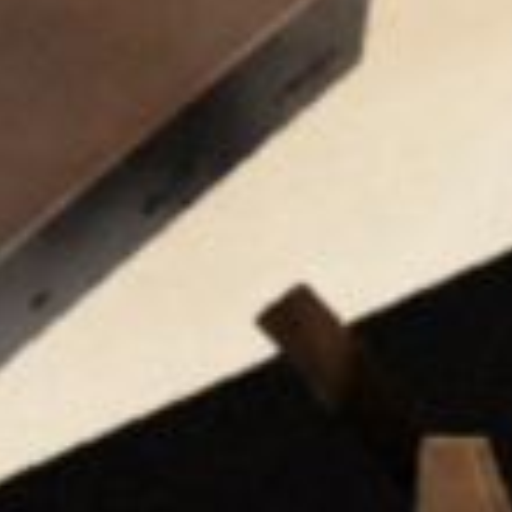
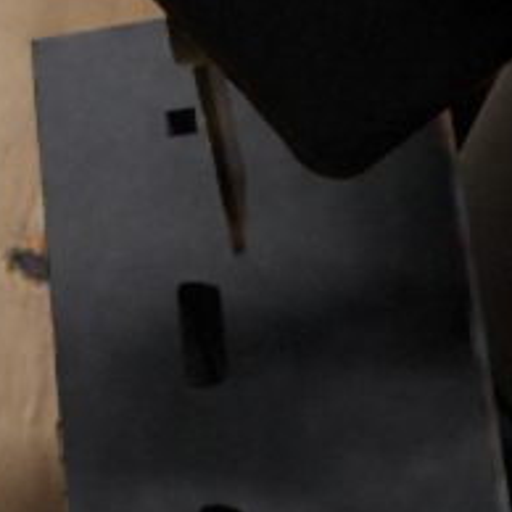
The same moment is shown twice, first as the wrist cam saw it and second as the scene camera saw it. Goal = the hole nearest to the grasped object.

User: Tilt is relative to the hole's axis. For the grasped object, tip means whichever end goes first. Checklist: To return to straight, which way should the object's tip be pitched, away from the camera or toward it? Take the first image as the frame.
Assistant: The tip should be pitched 4° toward the camera.

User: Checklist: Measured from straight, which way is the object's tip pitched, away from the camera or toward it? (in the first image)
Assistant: The tip is pitched 4° away from the camera.

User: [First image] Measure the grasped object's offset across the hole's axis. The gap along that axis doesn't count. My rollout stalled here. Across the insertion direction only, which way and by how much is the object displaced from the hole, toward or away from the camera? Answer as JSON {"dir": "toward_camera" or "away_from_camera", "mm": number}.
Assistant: {"dir": "toward_camera", "mm": 7}

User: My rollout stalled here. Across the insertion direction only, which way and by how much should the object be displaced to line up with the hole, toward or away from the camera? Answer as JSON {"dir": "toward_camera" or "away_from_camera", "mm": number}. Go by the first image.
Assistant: {"dir": "away_from_camera", "mm": 7}
